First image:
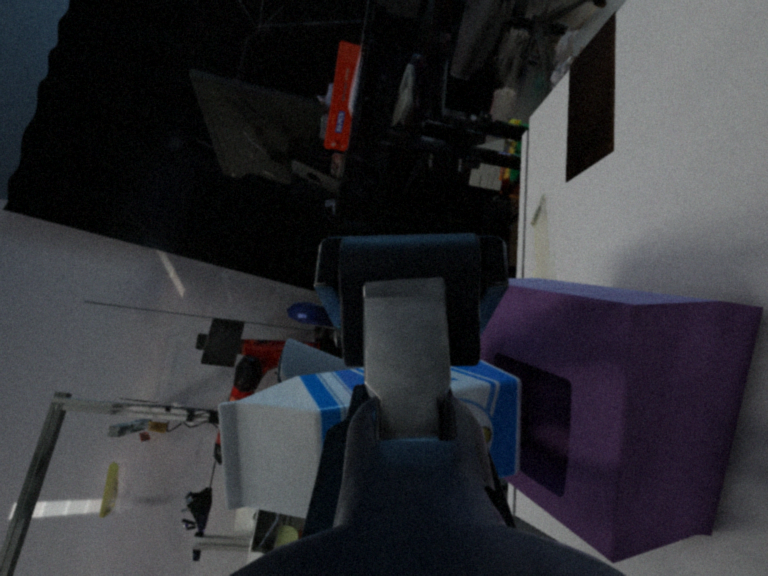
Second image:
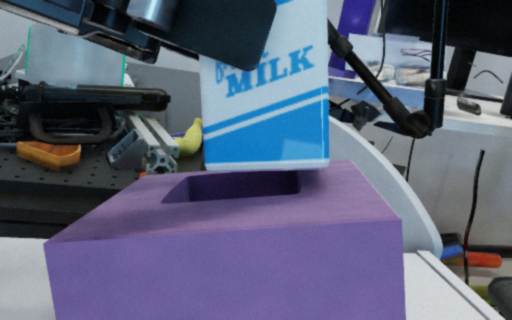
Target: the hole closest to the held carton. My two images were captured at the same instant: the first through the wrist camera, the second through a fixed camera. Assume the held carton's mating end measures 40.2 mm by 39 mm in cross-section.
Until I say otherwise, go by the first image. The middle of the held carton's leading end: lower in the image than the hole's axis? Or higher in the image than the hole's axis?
higher

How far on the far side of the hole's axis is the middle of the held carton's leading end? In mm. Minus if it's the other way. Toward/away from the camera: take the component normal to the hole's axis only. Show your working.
The first image: leading end at (494, 408), hole at (525, 419)
The second image: leading end at (269, 164), hole at (236, 183)
Let g be the gap along the axis, d the offset away from the first image's camera, and s the offset downward in the first image
s ≈ -5.8 mm
In the first image it looks 11.4 mm out along the axis: 0.79 g + 0.61 d + 0.01 s = 11.4
In the second image it looks 12.2 mm across the axis (right is positive): 0.95 d - 0.31 s = 12.2
Solving: g = 6.0 mm, d = 10.9 mm
Answer: 10.9

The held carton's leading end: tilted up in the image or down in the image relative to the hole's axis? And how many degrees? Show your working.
Leading end at (494, 408)
50 mm back along its center line: (380, 429)
If it were straight, that would be at (382, 424)
The difference has a component of 4.1 px down in the image
At about 2.79 px/mm, that's 4.1 / 2.79 = 1.5 mm
Its tail end leans asin(1.5 / 50) = 2° that way, so its leading end points up in the image
Answer: 2° up

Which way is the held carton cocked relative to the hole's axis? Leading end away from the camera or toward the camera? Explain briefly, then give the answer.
If it were straight, the held carton would be seen about 55° from end-on
It's seen about 59° from end-on
Its tail end leans 59 - 55 = 4° away from the camera, so its leading end points toward the camera
Answer: toward

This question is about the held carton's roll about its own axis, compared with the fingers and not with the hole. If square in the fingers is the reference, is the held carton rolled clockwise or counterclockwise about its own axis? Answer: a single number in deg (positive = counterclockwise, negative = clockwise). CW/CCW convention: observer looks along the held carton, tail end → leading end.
-5
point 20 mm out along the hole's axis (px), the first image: (483, 426)
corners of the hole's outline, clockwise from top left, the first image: (493, 351), (573, 381), (565, 502), (488, 448)
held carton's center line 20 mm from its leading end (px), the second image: (267, 106)
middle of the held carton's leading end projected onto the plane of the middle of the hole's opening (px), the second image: (270, 181)
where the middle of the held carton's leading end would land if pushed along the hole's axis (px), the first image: (506, 407)

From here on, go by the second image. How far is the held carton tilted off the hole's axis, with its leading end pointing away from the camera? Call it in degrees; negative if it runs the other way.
-3

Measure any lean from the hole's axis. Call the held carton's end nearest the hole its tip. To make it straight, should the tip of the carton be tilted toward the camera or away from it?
The tip should be tilted 3° away from the camera.
